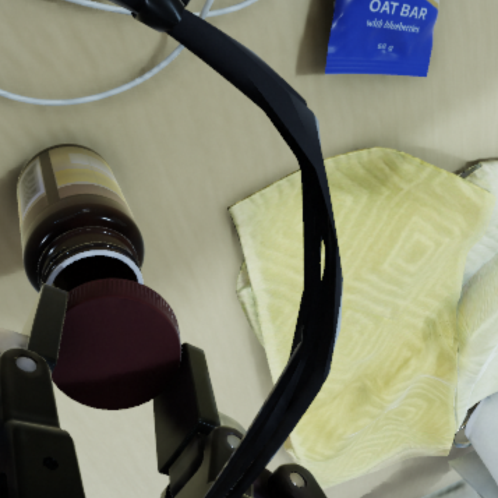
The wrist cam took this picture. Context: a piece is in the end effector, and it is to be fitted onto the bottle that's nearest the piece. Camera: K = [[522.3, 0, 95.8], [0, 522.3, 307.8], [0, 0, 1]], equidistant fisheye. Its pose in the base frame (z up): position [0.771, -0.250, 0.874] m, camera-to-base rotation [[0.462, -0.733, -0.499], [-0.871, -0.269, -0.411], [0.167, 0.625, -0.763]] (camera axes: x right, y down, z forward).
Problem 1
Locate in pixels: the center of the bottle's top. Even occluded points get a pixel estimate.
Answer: (94, 293)
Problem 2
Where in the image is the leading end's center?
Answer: (112, 338)
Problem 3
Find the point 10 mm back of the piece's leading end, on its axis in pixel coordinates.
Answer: (112, 356)
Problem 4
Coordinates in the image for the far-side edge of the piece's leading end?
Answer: (124, 390)
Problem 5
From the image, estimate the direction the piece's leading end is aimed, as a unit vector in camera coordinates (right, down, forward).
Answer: [0.03, -0.49, 0.87]
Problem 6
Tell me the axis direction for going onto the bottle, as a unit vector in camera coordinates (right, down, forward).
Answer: [-0.17, -0.62, 0.76]
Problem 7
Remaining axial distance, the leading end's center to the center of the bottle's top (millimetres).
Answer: 26.6 mm
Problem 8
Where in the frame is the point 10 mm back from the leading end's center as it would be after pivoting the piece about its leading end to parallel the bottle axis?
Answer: (118, 361)
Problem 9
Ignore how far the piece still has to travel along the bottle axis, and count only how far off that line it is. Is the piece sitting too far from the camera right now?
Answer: No
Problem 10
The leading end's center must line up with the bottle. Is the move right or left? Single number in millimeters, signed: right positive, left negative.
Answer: -1.6
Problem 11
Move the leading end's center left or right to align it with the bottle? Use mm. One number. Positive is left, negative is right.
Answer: 1.6
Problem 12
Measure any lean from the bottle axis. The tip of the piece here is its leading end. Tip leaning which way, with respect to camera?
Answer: Away from the camera.
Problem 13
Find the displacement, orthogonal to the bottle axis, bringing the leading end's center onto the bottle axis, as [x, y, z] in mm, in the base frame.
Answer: [-3.0, -0.4, 0.0]
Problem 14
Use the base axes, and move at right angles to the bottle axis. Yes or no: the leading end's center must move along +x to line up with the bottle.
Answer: no
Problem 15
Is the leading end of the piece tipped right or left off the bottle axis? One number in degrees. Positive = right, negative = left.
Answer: 8.6
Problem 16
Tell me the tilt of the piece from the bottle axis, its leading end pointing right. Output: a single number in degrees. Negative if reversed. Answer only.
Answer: 8.6
